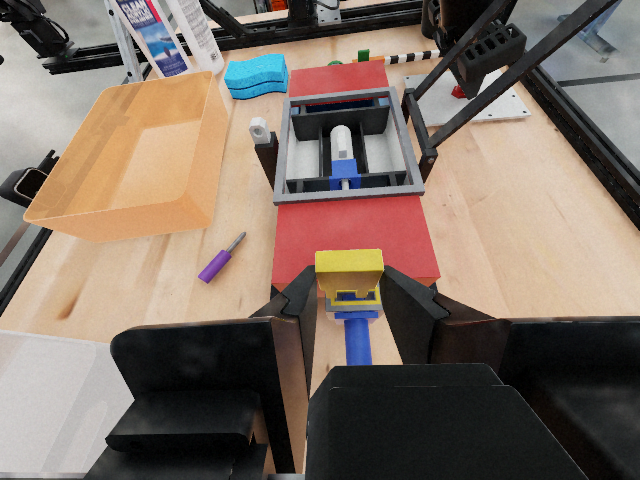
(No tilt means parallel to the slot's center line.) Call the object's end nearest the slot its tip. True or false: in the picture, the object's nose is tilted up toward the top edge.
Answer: False
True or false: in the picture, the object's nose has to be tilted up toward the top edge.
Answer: True
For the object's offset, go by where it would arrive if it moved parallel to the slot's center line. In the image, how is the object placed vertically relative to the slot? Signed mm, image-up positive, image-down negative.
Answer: -1.3 mm
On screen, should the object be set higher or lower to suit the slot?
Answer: higher
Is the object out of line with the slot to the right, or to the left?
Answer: left
